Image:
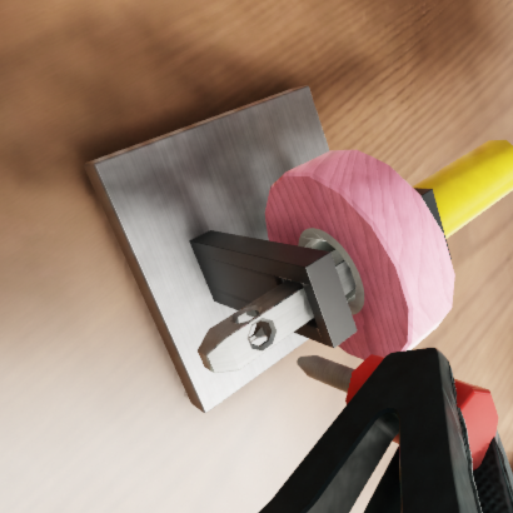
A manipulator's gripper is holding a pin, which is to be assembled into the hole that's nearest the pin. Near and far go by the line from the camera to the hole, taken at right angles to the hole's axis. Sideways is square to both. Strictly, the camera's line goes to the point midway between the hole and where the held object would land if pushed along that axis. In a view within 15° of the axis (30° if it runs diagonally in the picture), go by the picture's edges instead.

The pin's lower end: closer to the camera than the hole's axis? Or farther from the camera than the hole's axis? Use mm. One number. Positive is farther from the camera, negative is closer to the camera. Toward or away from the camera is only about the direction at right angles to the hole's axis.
1.8

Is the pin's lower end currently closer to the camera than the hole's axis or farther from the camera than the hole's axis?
Farther

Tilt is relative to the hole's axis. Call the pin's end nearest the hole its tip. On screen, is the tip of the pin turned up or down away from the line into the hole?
down

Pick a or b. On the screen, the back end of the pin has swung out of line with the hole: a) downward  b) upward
b

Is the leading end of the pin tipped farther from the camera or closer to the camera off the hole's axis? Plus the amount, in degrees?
1 degree closer

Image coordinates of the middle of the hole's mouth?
(262, 334)

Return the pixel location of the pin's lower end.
(300, 360)

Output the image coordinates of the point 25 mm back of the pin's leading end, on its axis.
(363, 386)

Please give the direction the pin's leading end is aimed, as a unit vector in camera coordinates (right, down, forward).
[-0.68, 0.00, 0.73]

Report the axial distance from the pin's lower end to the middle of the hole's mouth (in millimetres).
18.9

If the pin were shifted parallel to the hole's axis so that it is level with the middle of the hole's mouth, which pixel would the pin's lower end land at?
(263, 344)

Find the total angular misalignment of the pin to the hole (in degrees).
2
